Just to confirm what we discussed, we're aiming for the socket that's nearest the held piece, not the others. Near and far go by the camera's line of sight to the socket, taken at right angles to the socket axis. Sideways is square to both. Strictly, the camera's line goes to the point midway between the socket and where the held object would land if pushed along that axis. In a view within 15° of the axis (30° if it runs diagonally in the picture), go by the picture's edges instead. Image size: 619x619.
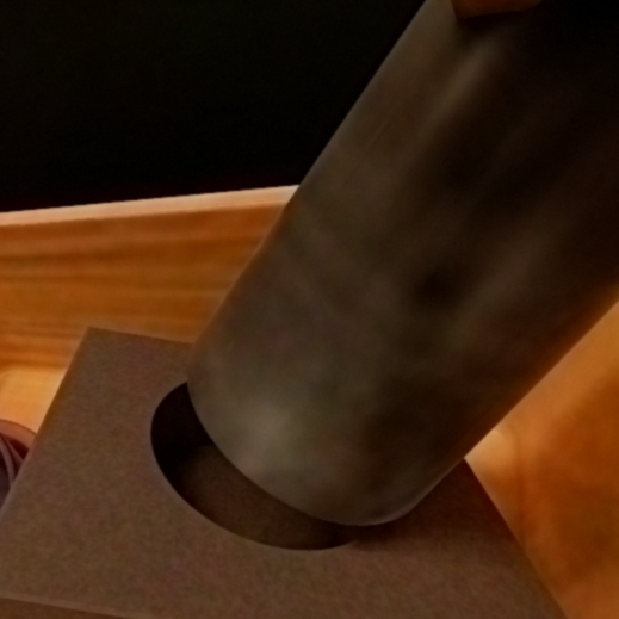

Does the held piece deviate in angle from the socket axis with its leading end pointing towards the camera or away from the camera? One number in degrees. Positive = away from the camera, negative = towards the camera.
5
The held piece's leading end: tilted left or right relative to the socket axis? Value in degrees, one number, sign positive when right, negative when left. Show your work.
Leading end at (306, 402)
50 mm back along its center line: (426, 254)
If it were straight, that would be at (378, 231)
The difference has a component of 52.3 px right
At about 4.92 px/mm, that's 52.3 / 4.92 = 10.6 mm
Its tail end leans asin(10.6 / 50) = 12° that way, so its leading end points left
=> -12
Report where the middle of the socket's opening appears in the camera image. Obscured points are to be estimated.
(267, 442)
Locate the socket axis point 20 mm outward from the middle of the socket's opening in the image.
(285, 394)
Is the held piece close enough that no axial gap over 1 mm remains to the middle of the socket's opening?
no
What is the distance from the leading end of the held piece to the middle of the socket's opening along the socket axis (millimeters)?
19.9 mm
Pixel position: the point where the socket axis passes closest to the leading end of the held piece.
(285, 394)
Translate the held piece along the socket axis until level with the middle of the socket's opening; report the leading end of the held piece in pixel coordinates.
(286, 450)
